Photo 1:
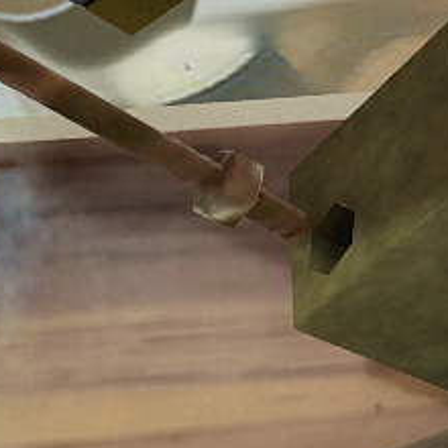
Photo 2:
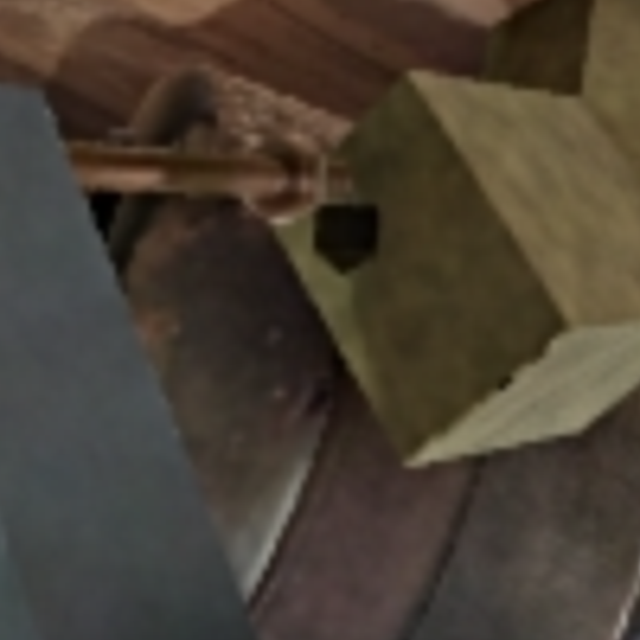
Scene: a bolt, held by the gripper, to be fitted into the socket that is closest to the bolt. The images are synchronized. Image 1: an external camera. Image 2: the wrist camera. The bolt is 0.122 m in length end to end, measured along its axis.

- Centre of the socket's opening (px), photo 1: (331, 238)
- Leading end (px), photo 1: (298, 228)
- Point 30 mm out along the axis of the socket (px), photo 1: (141, 152)
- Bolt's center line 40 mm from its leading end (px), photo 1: (49, 88)
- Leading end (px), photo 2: (338, 180)
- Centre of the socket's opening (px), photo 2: (345, 229)
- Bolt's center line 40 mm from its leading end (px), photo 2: (133, 168)
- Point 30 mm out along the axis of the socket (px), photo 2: (185, 225)
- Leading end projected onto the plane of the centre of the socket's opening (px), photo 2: (349, 181)
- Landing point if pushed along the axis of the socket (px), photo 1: (311, 233)
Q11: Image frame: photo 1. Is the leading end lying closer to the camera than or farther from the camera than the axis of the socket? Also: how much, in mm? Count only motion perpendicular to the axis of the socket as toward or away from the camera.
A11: Farther, 6.1 mm
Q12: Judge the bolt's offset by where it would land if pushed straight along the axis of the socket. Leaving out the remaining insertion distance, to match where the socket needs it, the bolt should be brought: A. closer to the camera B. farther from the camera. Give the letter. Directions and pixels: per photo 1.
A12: A
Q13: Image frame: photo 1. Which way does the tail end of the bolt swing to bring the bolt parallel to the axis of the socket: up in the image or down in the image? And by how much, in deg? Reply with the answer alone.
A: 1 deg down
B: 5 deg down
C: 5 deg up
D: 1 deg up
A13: B
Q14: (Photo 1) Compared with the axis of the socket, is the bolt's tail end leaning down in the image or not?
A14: No
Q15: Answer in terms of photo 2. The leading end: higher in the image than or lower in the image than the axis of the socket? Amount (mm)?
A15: Higher, 6.1 mm
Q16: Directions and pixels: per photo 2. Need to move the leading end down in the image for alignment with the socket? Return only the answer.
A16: Yes
